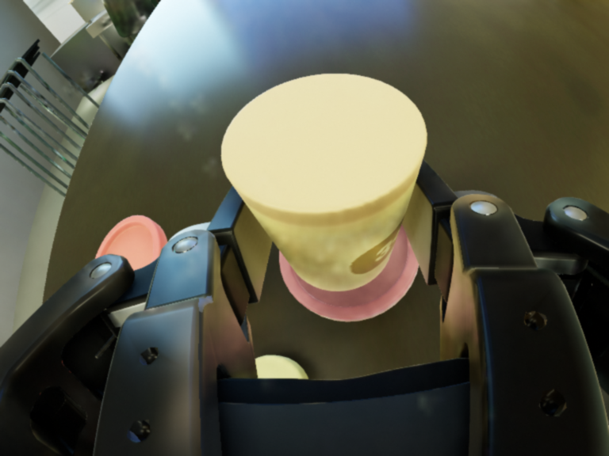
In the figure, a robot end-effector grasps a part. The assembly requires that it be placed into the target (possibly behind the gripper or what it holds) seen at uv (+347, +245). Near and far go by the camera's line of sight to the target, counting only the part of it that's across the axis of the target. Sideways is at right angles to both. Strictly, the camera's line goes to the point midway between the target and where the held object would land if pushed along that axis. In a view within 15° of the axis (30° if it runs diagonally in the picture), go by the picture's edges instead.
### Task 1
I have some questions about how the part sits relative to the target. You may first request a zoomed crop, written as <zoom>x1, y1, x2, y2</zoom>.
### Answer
<zoom>160, 80, 510, 430</zoom>
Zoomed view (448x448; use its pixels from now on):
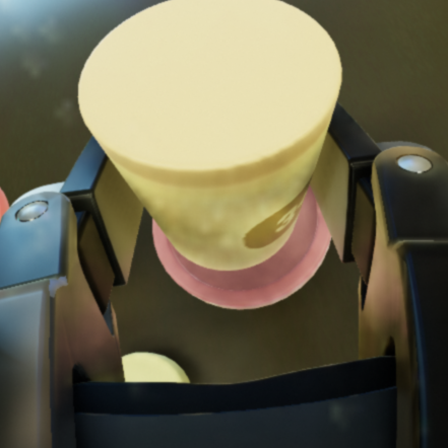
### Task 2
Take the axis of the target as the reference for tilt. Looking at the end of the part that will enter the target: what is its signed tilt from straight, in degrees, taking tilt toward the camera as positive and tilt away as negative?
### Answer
3°
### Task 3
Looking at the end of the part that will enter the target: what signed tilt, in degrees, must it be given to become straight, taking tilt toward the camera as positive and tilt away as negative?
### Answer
-3°
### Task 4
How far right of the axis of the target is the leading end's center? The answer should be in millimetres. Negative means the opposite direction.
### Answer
-2.0
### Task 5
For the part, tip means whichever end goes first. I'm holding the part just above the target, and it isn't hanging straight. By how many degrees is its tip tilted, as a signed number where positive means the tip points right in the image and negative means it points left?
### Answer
-9°
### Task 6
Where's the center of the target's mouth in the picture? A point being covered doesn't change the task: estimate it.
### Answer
(239, 212)
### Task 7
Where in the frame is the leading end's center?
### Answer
(229, 207)
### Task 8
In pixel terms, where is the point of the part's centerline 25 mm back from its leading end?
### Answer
(220, 152)
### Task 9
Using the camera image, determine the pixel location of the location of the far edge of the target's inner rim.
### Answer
(209, 152)
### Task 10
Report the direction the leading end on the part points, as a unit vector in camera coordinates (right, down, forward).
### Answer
[0.17, 0.52, 0.84]
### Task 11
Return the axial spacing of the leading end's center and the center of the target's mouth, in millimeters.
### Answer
5.8
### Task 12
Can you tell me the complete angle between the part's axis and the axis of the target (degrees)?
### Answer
9
